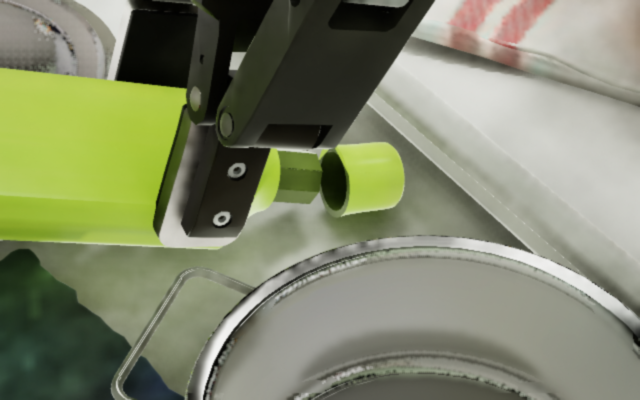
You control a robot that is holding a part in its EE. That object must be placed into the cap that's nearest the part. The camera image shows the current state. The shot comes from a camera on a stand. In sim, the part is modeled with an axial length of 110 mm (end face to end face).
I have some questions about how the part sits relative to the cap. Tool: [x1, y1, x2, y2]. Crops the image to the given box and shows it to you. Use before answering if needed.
[230, 100, 380, 250]
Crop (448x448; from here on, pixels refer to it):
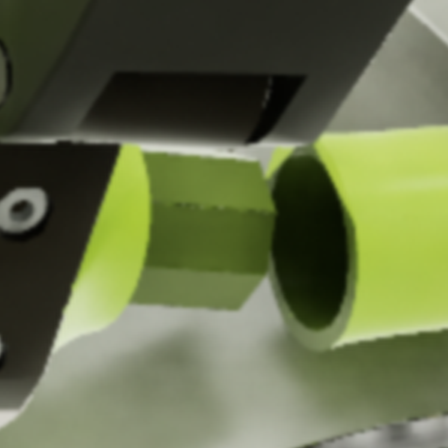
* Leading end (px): (233, 231)
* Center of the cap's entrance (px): (308, 241)
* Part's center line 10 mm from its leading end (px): (136, 223)
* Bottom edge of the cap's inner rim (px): (318, 332)
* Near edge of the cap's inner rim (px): (348, 237)
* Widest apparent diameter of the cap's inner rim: 179 px
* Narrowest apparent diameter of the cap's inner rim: 77 px
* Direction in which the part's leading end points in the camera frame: [0.86, 0.06, 0.51]
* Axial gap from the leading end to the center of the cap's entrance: 4.3 mm
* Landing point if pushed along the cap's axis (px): (276, 226)
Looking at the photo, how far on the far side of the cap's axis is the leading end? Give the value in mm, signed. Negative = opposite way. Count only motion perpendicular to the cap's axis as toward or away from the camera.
+6.3
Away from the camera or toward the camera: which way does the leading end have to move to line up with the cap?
Toward
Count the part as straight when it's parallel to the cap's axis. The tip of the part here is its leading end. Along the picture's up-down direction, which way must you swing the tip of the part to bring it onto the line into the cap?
Upward
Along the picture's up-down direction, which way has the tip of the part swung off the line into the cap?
Downward
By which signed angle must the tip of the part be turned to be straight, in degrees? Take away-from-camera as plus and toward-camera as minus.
-7°
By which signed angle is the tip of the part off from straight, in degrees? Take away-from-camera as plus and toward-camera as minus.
+7°
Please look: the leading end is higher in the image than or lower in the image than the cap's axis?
Higher
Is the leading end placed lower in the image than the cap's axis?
No
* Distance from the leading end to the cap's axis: 6.6 mm
